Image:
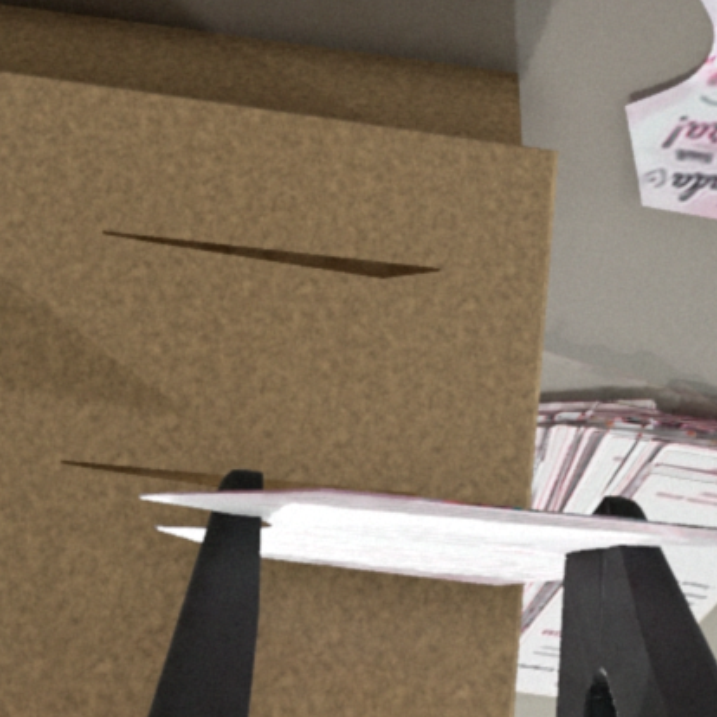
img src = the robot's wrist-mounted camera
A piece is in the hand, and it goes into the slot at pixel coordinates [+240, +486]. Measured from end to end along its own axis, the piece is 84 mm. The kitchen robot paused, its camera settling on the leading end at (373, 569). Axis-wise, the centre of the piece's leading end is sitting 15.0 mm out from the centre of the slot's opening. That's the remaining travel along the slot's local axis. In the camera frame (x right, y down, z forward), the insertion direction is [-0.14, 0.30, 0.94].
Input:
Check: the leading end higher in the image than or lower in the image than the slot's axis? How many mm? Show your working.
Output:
Leading end at (373, 569), slot at (240, 486)
Gap along the axis ≈ 15.0 mm
Pushed straight in, it lands at (362, 572)
Its miss has a component of 85.3 px toward the bottom of the picture
Scale that way ≈ 7.86 px/mm
Offset = 85.3 / 7.86 = 10.9 mm
Answer: Lower, 10.9 mm

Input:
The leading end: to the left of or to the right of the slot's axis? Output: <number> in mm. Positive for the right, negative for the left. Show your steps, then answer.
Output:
Leading end at (373, 569), slot at (240, 486)
Gap along the axis ≈ 15.0 mm
Pushed straight in, it lands at (362, 572)
Its miss has a component of 124.8 px to the right
Scale that way ≈ 7.63 px/mm
Offset = 124.8 / 7.63 = 16.4 mm
Answer: 16.4

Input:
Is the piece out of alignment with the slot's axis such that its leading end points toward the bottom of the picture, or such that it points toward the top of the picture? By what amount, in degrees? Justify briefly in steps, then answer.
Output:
Leading end at (373, 569)
50 mm back along its center line: (439, 540)
If it were straight, that would be at (430, 555)
The difference has a component of 15.2 px toward the top of the picture
At about 11.75 px/mm, that's 15.2 / 11.75 = 1.3 mm
Its tail end leans asin(1.3 / 50) = 1° that way, so its leading end points toward the bottom of the picture
Answer: Down, 1°
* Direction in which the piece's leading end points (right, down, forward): [-0.16, 0.33, 0.93]
